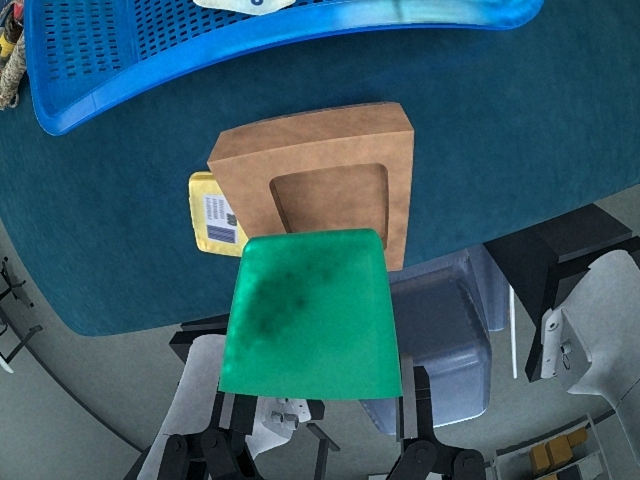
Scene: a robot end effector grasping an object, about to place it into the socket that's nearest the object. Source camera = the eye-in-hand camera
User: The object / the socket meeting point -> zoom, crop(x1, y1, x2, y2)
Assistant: crop(150, 100, 530, 480)
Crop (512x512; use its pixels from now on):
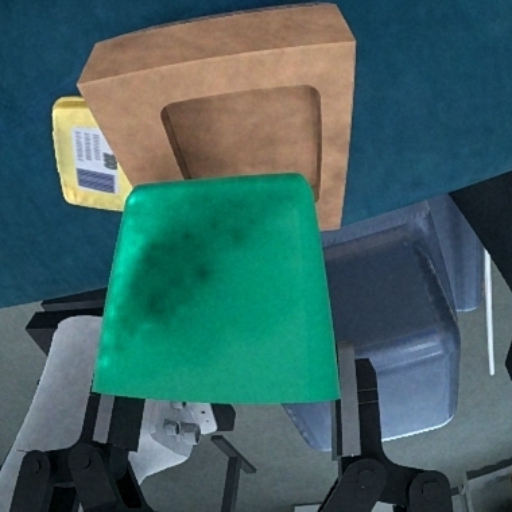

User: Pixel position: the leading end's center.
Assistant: [232, 221]

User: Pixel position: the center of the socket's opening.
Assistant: [250, 162]

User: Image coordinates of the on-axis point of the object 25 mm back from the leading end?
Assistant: [231, 285]

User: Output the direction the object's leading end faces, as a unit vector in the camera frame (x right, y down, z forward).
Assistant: [0.01, -0.87, 0.49]

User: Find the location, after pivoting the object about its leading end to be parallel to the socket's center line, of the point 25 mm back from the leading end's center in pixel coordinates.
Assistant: [233, 281]

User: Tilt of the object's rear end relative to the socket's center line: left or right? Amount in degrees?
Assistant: 2.1° left

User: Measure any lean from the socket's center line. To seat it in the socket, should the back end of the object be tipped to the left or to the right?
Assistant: right

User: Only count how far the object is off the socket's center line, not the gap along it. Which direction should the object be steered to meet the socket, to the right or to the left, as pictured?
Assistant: It should be steered to the right.

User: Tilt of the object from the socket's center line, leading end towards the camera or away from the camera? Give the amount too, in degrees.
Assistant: 8.9° towards

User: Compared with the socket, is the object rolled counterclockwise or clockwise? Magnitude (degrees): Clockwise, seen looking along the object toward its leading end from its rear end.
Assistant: 0.2° counterclockwise
